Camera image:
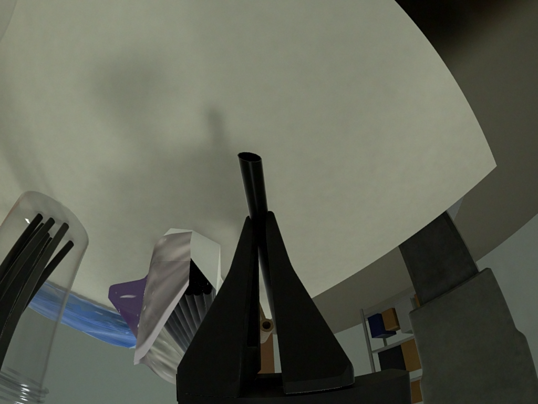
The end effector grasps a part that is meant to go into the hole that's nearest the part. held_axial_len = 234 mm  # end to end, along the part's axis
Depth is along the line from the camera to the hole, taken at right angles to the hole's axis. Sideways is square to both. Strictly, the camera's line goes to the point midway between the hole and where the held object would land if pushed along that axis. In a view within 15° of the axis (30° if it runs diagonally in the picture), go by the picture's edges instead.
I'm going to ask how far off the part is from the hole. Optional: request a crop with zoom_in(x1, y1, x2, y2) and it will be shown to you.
zoom_in(230, 290, 330, 390)
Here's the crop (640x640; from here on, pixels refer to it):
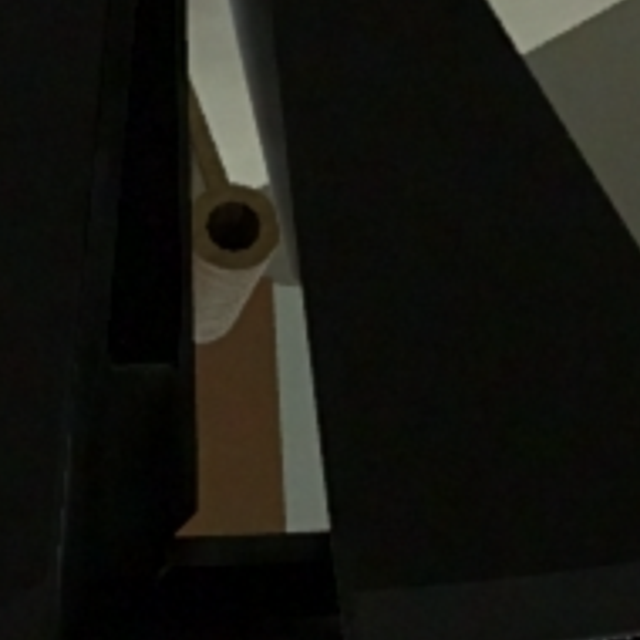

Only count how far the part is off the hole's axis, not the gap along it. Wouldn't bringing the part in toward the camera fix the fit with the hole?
No

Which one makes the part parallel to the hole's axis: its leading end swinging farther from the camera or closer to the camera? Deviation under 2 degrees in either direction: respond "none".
closer

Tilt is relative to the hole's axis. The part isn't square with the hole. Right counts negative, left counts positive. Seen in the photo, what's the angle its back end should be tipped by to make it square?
-11°

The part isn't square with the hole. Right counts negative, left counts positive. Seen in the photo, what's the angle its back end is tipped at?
11°

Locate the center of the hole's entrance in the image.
(233, 226)

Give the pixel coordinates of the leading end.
(313, 263)

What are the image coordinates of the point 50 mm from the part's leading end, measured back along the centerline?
(298, 180)

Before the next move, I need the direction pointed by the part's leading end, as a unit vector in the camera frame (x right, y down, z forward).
[0.08, 0.70, 0.71]

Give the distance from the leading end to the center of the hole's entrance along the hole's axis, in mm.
8.0 mm

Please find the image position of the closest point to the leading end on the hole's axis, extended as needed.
(239, 213)
